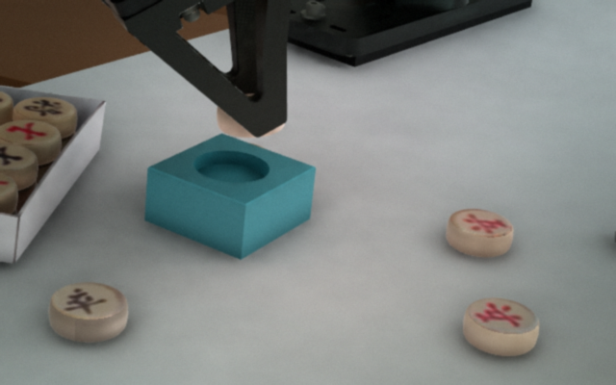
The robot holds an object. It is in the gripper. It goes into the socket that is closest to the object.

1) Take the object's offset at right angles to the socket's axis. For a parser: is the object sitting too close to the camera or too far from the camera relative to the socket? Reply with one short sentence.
It is too far from the camera.
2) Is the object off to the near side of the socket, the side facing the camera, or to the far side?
far
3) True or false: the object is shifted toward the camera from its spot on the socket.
False
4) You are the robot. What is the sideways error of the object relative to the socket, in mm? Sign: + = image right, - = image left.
+6 mm
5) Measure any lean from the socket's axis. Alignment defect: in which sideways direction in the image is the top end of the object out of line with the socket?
Left
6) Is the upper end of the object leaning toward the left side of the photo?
Yes
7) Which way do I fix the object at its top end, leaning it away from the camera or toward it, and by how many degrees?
Toward the camera, 2.4°
